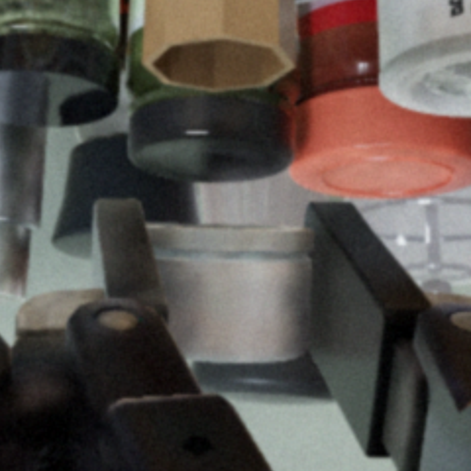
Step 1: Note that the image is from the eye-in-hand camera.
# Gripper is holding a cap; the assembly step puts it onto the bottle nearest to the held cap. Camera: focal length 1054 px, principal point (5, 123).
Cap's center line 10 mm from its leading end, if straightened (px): (216, 289)
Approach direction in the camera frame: [0.08, -0.94, 0.32]

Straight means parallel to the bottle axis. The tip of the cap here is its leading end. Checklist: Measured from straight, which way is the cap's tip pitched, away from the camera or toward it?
The tip is pitched 15° toward the camera.

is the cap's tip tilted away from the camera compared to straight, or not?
no
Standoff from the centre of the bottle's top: 27 mm
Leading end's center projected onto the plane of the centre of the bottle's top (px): (218, 70)

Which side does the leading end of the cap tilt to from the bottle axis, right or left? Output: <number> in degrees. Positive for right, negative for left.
0
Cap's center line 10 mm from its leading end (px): (216, 289)
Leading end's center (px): (216, 226)
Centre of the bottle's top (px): (218, 65)

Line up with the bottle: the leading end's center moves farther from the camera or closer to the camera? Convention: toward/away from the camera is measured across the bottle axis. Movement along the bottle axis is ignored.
Closer

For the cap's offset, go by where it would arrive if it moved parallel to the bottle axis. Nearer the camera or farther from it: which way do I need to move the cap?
Nearer the camera.
